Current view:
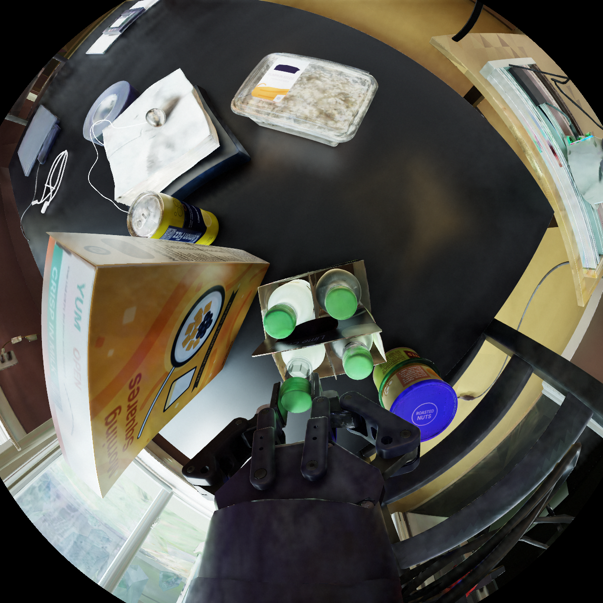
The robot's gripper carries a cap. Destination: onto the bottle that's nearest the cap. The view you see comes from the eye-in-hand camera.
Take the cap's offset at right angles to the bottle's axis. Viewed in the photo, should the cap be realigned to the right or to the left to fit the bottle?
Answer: Left
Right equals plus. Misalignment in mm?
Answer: 1.3 mm
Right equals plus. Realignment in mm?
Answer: -1.3 mm
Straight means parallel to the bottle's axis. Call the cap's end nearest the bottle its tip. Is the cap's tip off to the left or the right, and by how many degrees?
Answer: The left, 8°
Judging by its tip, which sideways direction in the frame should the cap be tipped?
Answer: Right
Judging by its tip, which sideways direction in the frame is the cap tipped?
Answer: Left
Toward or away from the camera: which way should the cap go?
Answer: Toward the camera
